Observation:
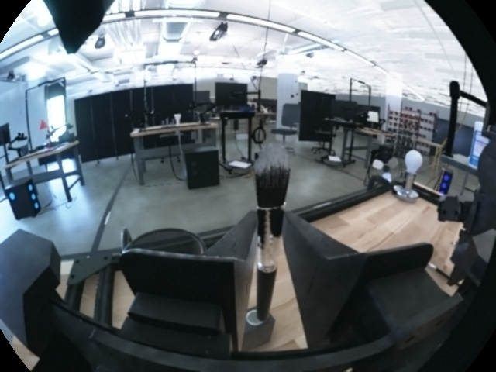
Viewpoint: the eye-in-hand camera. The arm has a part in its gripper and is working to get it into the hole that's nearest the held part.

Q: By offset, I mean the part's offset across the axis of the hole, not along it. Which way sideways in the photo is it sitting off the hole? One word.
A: right
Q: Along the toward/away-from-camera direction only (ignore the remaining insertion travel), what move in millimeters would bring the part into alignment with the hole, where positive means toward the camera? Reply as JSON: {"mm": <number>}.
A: {"mm": -1.9}
